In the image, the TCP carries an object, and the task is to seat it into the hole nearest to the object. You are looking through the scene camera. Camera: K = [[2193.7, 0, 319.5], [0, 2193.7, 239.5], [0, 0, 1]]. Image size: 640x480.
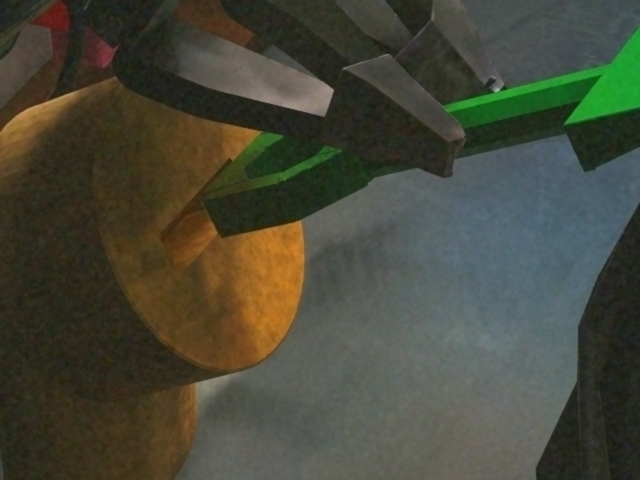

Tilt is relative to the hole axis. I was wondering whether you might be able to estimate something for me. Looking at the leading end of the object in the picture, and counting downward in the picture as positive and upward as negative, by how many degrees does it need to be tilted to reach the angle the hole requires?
+3.1°
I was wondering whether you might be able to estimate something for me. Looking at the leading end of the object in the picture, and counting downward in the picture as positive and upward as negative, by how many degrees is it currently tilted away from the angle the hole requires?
-3.1°
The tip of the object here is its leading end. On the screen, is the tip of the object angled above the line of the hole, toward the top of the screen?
Yes
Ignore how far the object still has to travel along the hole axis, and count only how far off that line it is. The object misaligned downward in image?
No
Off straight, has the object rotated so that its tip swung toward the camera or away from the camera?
Away from the camera
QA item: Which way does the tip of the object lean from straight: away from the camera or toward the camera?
The tip leans 2.3° away from the camera.
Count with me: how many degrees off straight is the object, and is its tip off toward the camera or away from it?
2.3 degrees, away from the camera.
